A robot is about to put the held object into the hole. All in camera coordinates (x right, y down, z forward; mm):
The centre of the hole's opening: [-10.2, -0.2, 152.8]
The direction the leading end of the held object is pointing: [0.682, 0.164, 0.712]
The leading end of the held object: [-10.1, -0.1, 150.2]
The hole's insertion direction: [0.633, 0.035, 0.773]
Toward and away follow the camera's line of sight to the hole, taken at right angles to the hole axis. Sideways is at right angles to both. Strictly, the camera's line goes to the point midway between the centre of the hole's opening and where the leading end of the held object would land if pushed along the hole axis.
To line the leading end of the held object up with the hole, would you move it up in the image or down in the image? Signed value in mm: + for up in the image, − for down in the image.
0
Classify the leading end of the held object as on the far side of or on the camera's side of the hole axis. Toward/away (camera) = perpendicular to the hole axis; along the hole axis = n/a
camera's side
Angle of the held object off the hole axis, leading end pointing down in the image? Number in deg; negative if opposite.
7
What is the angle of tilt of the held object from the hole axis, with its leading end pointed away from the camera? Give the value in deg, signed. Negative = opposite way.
-5
